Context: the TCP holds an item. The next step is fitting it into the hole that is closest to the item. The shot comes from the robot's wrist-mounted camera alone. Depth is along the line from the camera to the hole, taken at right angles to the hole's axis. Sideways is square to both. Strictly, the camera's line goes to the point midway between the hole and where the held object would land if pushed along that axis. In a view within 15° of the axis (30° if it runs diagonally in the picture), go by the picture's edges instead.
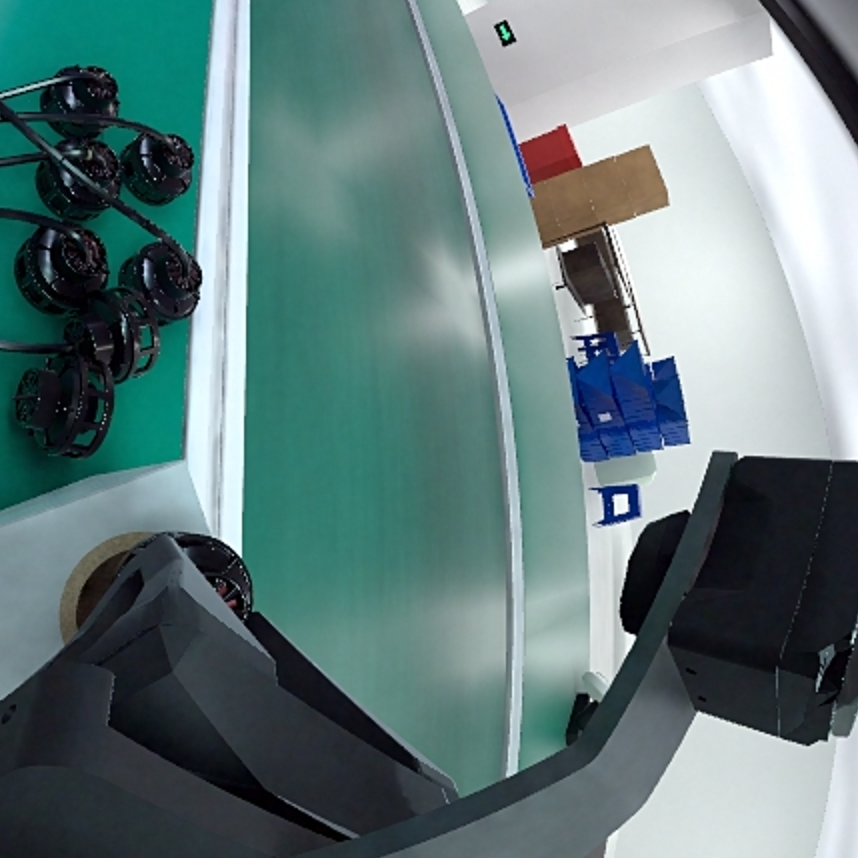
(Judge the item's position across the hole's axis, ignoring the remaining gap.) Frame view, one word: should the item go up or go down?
down

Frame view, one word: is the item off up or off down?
up

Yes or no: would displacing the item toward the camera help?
Yes

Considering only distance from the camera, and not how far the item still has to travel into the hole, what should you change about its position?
Move it closer to the camera

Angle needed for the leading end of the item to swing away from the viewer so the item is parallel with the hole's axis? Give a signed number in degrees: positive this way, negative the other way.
3.0

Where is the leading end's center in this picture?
(172, 595)

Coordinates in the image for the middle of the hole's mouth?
(143, 615)

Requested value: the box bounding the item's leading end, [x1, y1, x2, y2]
[108, 530, 230, 656]

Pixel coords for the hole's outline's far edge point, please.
(199, 642)

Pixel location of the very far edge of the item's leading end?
(222, 620)

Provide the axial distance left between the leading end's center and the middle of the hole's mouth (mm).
3.2 mm

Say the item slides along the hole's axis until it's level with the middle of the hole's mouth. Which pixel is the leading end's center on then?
(168, 593)
